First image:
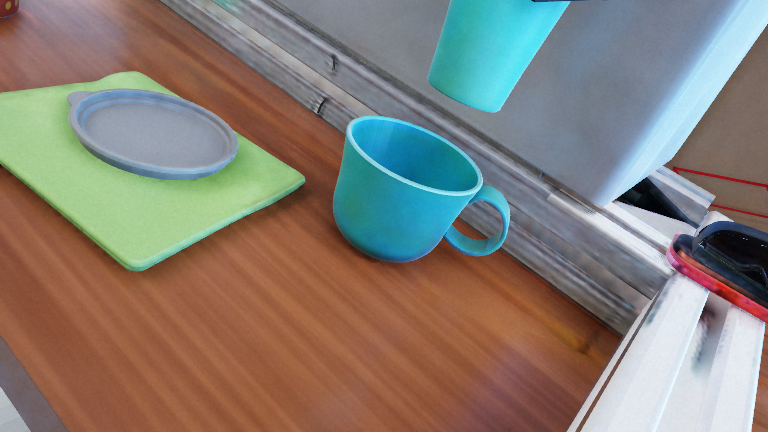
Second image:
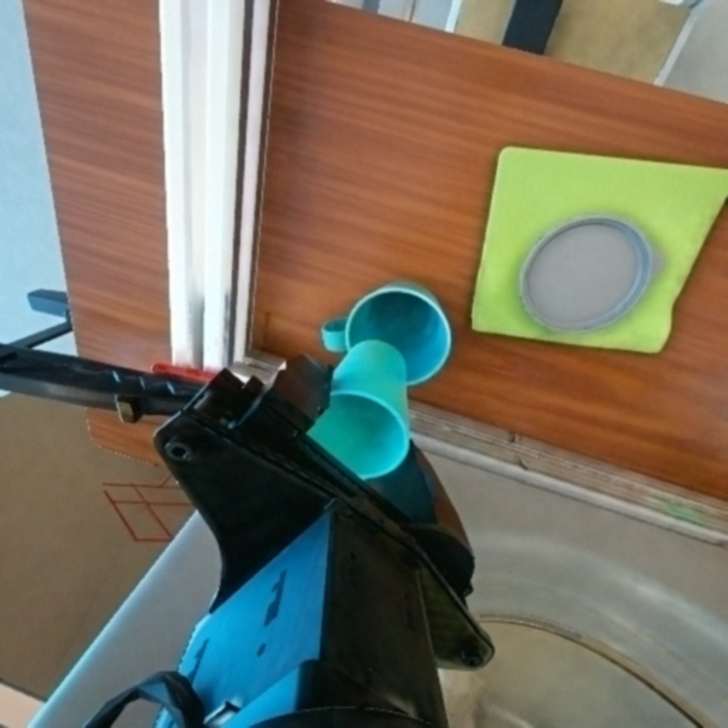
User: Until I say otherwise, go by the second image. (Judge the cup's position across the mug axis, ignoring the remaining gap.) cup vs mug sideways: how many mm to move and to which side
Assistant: 5.7 mm, right
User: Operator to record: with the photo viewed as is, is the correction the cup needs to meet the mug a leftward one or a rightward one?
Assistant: Rightward
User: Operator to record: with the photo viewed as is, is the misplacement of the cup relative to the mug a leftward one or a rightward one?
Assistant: Leftward
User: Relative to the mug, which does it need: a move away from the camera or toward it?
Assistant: toward
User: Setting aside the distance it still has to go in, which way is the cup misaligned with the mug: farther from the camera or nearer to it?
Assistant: Farther
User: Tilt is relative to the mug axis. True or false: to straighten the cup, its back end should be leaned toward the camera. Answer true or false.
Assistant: true
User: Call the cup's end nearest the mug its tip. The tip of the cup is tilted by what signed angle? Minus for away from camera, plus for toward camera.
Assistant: +3°
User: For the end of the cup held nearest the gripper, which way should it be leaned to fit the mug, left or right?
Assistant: left
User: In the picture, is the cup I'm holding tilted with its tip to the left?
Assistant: Yes
